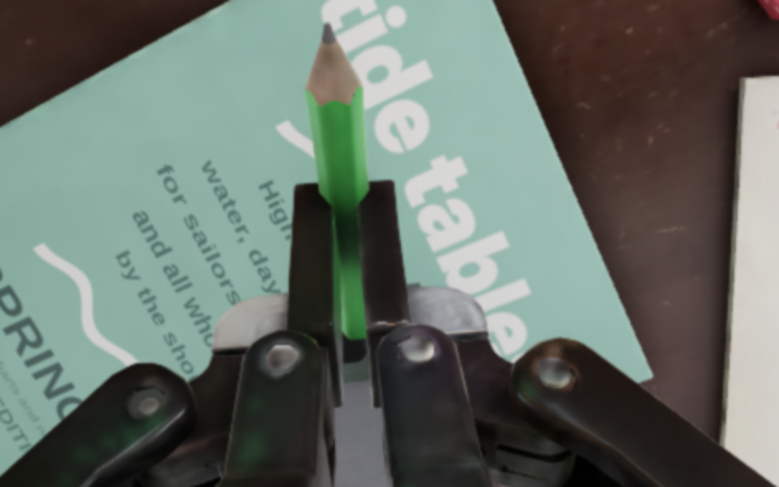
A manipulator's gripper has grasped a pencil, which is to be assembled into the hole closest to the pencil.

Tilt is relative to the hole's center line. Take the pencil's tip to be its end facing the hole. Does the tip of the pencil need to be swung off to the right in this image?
Yes.

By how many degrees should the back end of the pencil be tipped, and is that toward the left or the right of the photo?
2.2°, toward the left.

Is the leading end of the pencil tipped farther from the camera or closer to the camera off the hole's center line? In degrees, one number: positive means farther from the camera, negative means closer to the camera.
20.1

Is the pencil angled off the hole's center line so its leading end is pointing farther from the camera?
yes

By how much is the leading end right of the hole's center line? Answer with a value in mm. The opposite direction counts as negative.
3.5

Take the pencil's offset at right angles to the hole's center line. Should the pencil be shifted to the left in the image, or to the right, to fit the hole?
It should be shifted to the left.

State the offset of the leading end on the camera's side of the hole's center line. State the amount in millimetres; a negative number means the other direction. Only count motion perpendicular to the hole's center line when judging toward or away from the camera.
-1.8

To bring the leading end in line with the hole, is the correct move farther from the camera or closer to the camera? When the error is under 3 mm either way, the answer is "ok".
ok
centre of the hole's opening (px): (347, 346)
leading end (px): (357, 324)
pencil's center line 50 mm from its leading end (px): (344, 194)
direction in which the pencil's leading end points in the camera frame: [0.02, 0.54, 0.84]
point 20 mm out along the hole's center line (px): (333, 280)
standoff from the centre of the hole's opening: 4.4 mm
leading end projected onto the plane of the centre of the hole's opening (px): (360, 337)
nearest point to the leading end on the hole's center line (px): (344, 332)
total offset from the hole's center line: 3.9 mm
